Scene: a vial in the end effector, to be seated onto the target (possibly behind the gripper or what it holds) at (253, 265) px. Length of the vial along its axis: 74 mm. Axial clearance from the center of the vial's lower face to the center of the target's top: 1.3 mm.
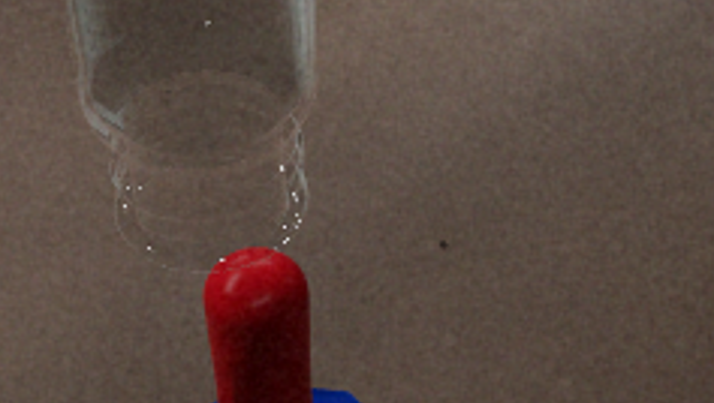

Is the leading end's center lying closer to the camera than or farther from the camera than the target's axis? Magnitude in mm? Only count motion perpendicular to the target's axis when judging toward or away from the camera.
farther, 8.9 mm

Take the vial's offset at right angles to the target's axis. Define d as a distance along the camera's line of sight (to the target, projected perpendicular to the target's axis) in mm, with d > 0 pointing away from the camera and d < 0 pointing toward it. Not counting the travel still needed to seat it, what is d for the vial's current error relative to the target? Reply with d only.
8.9
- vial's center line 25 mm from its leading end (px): (194, 37)
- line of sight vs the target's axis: 46.1°
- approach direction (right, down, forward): [0.04, 0.71, 0.70]
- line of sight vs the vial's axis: 48.7°
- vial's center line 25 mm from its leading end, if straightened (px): (193, 38)
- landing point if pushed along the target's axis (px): (213, 217)
